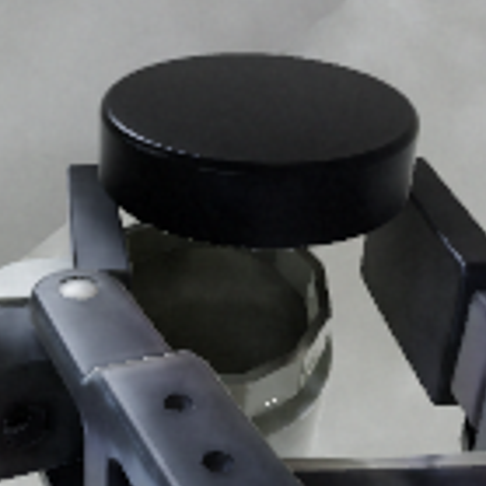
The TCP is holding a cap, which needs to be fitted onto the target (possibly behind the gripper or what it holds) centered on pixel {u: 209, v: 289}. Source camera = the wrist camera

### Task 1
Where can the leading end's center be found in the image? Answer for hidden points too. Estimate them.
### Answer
[250, 177]
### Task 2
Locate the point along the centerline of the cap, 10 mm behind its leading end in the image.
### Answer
[256, 114]
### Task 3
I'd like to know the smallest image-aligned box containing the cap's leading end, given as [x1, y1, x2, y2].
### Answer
[99, 120, 408, 250]
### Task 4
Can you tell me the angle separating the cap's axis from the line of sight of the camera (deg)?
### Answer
65 degrees
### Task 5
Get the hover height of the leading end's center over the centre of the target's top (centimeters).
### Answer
2.13 cm
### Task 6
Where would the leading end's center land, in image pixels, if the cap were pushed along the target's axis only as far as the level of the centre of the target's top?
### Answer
[239, 273]
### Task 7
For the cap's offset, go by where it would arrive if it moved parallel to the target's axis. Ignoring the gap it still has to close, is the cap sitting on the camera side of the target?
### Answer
No
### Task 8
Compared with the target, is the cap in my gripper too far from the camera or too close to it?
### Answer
It's too far from the camera.
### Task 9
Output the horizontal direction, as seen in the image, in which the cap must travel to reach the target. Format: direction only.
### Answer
left
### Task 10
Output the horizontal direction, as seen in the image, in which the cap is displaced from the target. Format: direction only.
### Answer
right
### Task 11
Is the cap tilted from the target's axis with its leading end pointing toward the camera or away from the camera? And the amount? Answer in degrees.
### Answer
Toward, 18 degrees
